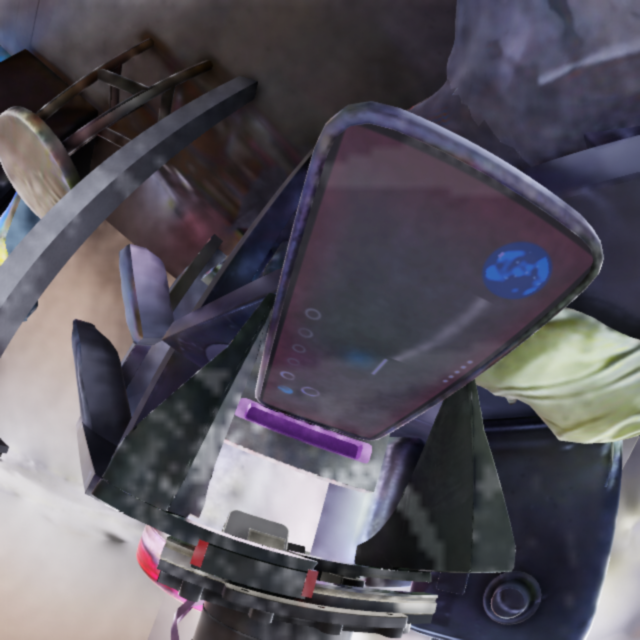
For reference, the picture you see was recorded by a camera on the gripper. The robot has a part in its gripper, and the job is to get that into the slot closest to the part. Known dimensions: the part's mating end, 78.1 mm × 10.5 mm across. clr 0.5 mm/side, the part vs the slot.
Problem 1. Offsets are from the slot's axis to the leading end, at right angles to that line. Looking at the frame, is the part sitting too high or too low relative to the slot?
Too high
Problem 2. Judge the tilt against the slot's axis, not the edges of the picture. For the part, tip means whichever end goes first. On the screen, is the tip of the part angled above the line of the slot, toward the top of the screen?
No
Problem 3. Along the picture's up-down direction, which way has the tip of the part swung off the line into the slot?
Downward
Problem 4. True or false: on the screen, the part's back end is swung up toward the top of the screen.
True
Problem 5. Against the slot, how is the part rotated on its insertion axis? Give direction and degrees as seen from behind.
Anticlockwise 2°
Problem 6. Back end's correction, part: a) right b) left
b
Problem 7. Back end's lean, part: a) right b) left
a
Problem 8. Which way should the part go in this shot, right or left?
It should go left.
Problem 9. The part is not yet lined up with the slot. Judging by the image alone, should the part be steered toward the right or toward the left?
Toward the left
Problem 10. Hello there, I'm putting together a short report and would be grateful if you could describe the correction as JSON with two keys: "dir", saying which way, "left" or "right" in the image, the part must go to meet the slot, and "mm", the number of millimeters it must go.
{"dir": "left", "mm": 5.5}
